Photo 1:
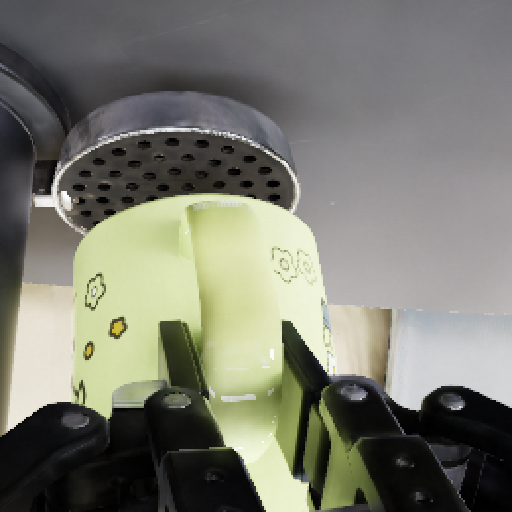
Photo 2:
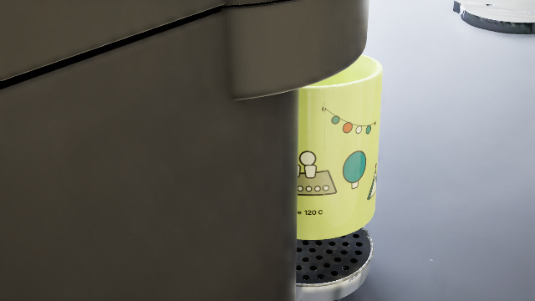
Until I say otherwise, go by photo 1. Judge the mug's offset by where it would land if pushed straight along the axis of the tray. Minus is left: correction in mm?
-10.4 mm

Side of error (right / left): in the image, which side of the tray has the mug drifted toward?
Right

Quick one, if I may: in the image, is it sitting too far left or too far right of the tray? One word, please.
right

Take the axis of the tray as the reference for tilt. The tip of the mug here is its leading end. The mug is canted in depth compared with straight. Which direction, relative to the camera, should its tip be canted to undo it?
Toward the camera

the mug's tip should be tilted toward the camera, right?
yes

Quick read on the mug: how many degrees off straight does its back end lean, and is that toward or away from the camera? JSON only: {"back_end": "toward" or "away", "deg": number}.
{"back_end": "toward", "deg": 4}

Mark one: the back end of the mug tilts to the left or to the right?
right
